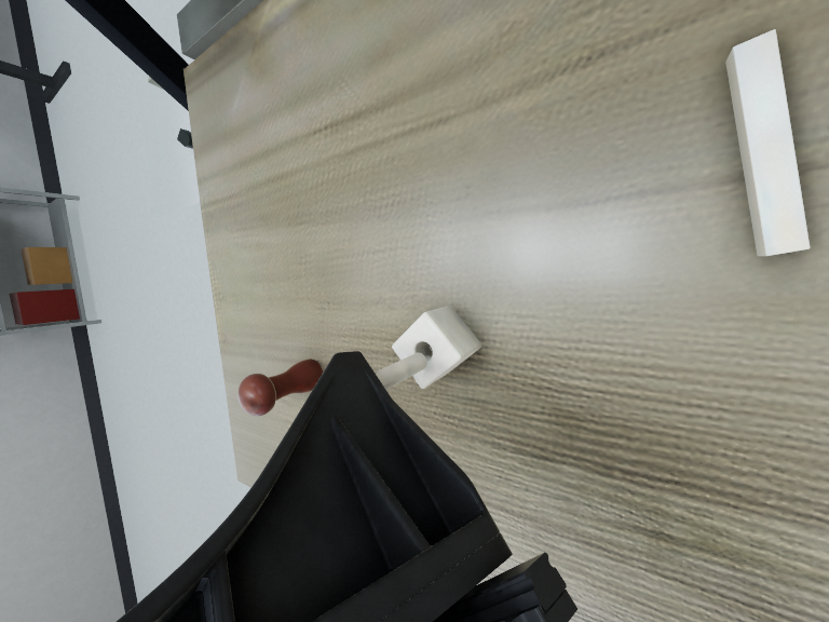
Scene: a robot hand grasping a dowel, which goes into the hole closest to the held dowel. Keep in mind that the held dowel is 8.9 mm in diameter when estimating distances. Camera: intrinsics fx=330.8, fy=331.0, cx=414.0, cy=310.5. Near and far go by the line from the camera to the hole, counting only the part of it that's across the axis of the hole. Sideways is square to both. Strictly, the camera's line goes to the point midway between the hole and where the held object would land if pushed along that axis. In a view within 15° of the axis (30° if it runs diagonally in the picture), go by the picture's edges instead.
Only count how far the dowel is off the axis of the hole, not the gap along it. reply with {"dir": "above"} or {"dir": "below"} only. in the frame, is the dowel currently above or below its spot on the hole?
{"dir": "below"}
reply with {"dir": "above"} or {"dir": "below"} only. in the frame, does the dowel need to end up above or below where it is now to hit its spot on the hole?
{"dir": "above"}
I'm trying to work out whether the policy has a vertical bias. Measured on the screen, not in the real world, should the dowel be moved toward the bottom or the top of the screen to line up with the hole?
Top
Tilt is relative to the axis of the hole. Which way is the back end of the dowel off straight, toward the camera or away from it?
Away from the camera, by 5.9°.
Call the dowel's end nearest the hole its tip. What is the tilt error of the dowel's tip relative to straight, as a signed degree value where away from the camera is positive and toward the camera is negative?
-5.9°
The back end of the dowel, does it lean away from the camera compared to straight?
Yes
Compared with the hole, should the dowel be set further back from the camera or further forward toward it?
Further forward
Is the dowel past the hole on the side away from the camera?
Yes
